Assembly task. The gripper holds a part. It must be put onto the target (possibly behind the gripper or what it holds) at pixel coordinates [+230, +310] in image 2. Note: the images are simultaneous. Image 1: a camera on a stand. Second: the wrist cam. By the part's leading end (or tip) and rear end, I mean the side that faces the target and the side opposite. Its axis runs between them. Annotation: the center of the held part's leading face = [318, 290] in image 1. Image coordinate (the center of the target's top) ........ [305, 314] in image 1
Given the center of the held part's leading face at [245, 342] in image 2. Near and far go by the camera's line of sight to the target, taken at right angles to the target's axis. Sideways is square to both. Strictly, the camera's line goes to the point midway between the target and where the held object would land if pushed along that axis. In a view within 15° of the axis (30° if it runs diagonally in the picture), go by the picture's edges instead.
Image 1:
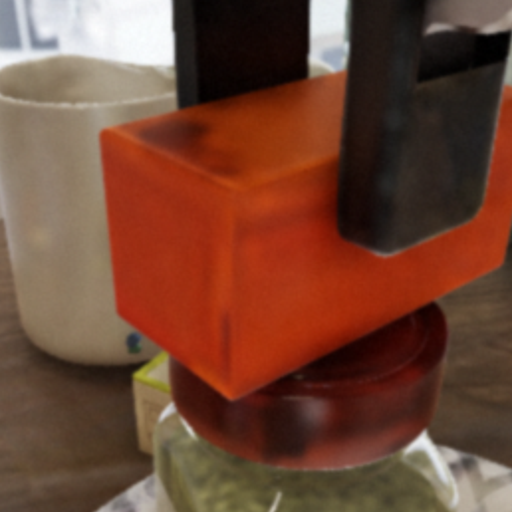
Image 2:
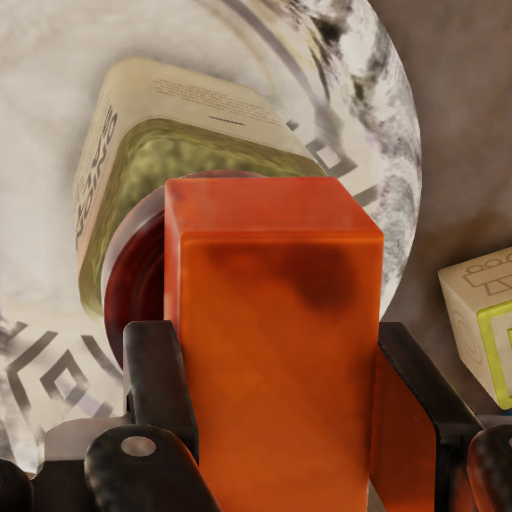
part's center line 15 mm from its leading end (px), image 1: [324, 203]
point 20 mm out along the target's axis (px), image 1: [312, 193]
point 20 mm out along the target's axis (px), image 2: [249, 362]
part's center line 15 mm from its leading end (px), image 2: [260, 381]
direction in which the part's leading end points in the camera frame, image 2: [0.01, -0.27, 0.96]
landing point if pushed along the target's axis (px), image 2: [244, 338]
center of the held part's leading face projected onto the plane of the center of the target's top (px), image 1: [318, 297]
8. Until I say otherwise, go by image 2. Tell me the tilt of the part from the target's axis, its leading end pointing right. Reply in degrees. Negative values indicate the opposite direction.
0.3
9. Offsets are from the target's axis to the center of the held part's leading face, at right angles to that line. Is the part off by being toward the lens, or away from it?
Away from the lens, 5.9 mm.
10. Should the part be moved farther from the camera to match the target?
No
